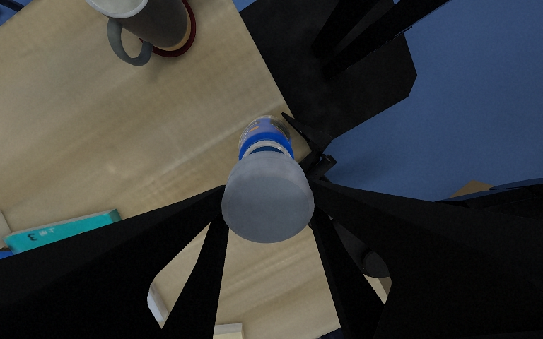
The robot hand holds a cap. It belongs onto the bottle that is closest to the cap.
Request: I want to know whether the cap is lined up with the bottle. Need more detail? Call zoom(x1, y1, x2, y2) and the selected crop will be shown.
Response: zoom(210, 120, 340, 250)
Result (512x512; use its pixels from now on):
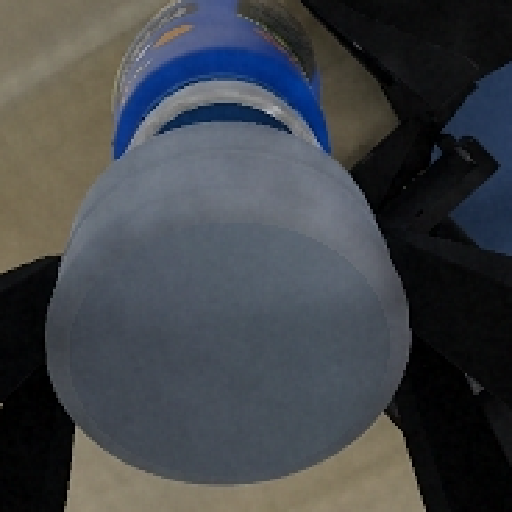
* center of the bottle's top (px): (224, 194)
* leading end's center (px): (224, 263)
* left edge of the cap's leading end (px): (71, 274)
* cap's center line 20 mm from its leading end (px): (230, 361)
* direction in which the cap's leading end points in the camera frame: [-0.05, -0.45, 0.89]
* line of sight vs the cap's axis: 32°
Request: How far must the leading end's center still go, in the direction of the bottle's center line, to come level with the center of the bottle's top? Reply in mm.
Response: Hard to tell from nearly end-on: probably 13 to 26 mm. A side view would settle it.
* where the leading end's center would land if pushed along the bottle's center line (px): (221, 213)
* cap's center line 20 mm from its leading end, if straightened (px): (228, 327)
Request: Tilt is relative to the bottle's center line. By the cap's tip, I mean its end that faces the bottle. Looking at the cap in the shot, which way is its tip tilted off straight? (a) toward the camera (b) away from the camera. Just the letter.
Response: a
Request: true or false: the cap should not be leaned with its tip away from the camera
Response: false
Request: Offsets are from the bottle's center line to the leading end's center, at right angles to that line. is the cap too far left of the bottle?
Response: yes
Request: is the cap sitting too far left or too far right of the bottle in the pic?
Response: too far left
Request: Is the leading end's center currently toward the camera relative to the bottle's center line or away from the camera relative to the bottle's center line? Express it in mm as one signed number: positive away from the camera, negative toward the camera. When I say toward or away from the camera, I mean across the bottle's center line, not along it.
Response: 3
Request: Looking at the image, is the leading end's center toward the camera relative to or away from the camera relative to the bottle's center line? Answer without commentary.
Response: away
